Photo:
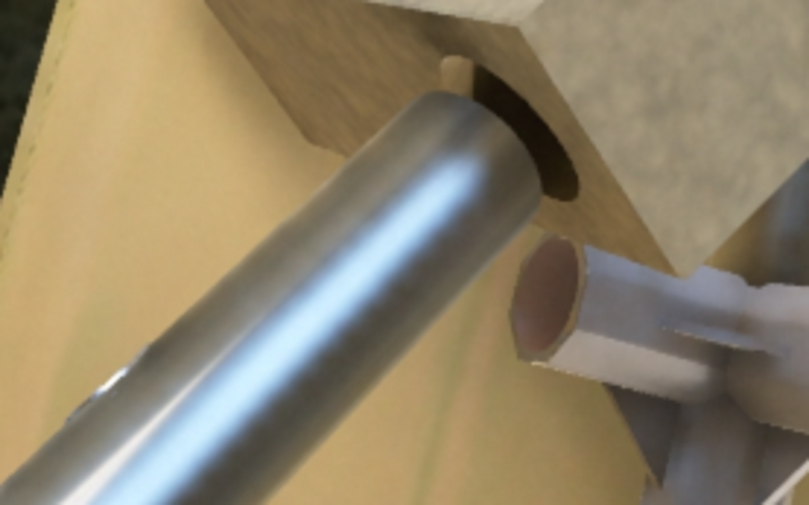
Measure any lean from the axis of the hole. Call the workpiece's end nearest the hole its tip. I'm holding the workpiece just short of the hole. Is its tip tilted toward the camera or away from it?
Away from the camera.
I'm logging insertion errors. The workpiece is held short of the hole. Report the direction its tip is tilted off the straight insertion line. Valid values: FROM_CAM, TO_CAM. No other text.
FROM_CAM
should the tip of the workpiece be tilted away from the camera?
no
